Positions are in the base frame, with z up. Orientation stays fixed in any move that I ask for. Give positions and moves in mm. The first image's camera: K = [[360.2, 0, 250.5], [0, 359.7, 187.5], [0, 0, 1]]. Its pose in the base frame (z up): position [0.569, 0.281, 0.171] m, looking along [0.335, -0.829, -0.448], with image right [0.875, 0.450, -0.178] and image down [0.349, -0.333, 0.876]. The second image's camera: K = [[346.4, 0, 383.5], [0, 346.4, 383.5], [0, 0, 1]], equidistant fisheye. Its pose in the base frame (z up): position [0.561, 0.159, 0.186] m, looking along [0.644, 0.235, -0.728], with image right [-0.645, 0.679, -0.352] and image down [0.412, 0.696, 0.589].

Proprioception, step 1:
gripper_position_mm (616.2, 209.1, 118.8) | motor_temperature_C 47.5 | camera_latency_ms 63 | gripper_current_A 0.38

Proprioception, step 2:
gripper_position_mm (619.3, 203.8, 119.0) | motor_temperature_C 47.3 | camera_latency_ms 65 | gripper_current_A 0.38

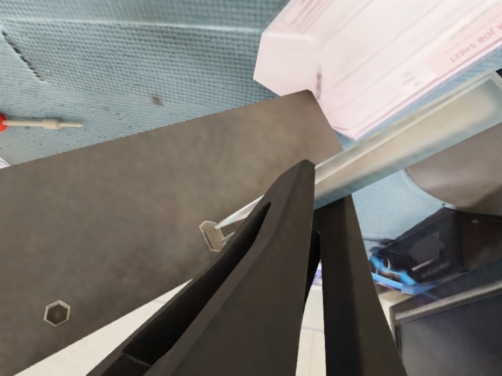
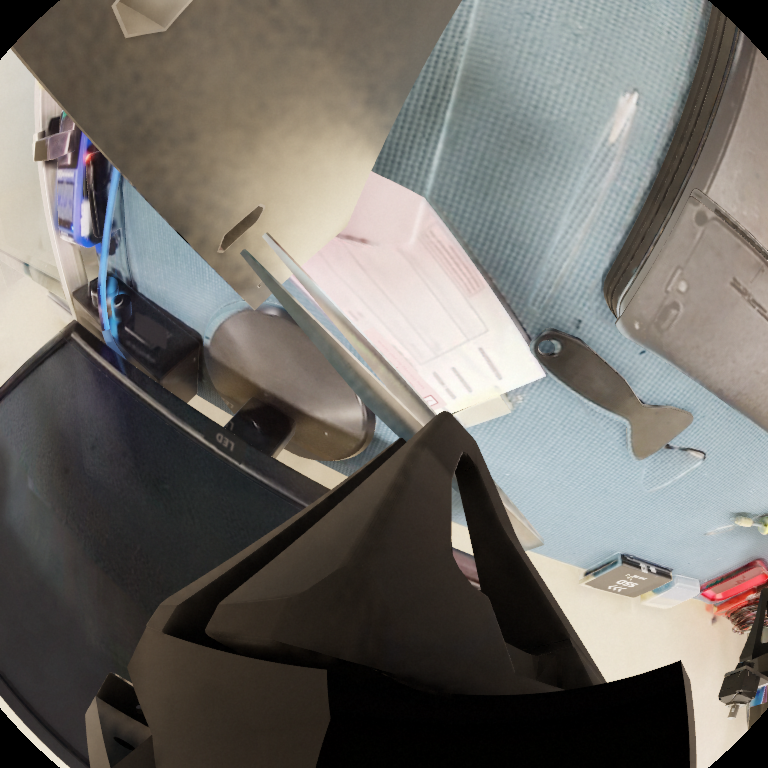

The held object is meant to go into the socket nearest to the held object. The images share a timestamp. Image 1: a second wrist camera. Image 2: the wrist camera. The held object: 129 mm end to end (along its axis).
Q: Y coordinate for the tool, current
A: 203.8

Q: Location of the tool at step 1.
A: (616.2, 209.1, 118.8)

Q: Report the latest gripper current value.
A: 0.38 A

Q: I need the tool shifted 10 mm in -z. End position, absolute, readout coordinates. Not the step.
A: (619.3, 203.8, 109.0)
